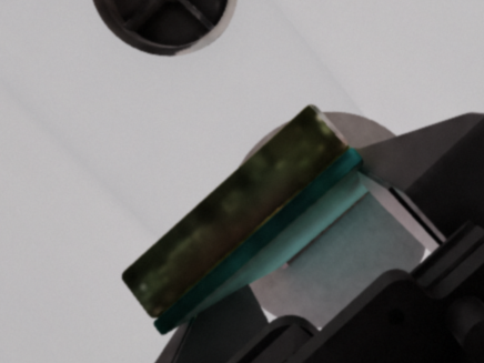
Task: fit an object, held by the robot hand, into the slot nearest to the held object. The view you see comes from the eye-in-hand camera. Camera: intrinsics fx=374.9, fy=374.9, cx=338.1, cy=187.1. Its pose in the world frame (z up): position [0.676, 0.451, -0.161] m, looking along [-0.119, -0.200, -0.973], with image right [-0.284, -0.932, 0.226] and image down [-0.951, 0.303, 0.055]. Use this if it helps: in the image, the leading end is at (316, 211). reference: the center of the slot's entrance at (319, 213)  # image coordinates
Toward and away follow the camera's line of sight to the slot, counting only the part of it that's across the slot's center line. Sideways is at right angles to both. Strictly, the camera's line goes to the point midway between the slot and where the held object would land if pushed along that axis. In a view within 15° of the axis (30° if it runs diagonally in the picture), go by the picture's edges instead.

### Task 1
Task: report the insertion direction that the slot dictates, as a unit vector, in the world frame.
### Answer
[-0.39, -0.36, -0.85]

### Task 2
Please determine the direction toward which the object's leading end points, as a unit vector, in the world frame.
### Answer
[-0.20, -0.30, -0.93]

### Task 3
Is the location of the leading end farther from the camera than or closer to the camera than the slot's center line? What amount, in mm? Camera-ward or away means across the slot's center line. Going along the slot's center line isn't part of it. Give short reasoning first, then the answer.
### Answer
Leading end at (316, 211), slot at (319, 213)
Gap along the axis ≈ 3.5 mm
Pushed straight in, it lands at (318, 212)
Its miss has a component of 0.4 px farther from the camera
Scale that way ≈ 1.7 px/mm
Offset = 0.4 / 1.7 = 0.2 mm
Answer: Farther, 0.2 mm

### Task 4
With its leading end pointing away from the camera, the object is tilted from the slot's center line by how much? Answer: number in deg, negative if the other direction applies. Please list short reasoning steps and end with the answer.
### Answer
Leading end at (316, 211)
50 mm back along its center line: (294, 214)
If it were straight, that would be at (279, 193)
The difference has a component of 21.6 px closer to the camera
At about 2.19 px/mm, that's 21.6 / 2.19 = 9.9 mm
Its back end leans asin(9.9 / 50) = 11° that way, so its leading end points farther from the camera
Answer: 11

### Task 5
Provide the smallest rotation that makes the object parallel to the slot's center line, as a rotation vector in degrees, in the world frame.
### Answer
[-5, 11, -3]

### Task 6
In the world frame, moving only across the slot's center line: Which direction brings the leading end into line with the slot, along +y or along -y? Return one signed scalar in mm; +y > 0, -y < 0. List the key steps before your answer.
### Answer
Move down in the image ≈ 0.0 mm, along [-0.71, 0.70, 0.03]
Move farther from the camera ≈ -0.3 mm, along [0.58, 0.61, -0.53]
y: 0.0 × 0.7 + -0.3 × 0.61 = -0.2 mm
Answer: -0.2
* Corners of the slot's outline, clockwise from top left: (262, 240), (353, 157), (378, 184), (284, 269)
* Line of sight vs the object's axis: 11°
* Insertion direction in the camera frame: [0.26, 0.22, 0.94]
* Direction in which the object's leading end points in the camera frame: [0.13, 0.05, 0.99]
